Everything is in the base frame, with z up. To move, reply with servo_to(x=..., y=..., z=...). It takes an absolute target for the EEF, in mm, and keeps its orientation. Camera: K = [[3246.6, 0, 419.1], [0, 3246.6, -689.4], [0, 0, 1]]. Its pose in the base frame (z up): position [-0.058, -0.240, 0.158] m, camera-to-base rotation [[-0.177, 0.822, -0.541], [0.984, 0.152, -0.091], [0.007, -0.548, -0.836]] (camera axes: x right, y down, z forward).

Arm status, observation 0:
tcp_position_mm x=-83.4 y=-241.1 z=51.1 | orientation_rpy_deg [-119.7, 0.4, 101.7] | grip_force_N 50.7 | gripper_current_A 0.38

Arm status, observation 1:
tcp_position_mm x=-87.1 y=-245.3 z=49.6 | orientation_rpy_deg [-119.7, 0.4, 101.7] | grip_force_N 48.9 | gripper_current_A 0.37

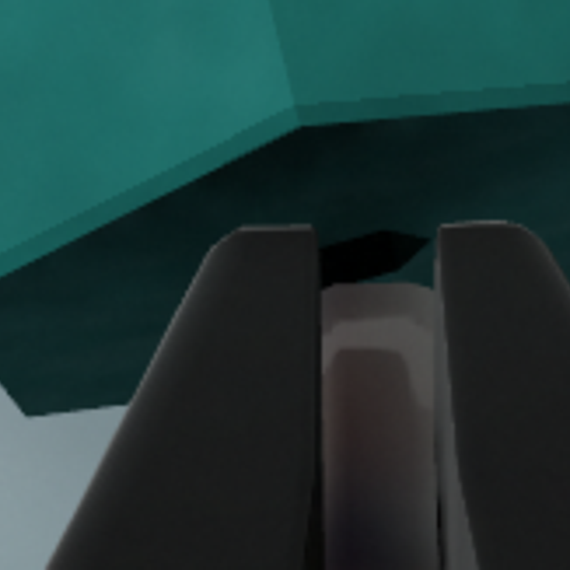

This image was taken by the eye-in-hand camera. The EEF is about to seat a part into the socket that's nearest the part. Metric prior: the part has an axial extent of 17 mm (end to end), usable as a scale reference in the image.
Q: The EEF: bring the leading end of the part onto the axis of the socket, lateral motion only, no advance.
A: servo_to(x=-86.9, y=-245.7, z=46.4)
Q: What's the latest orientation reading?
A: [-119.7, 0.4, 101.7]
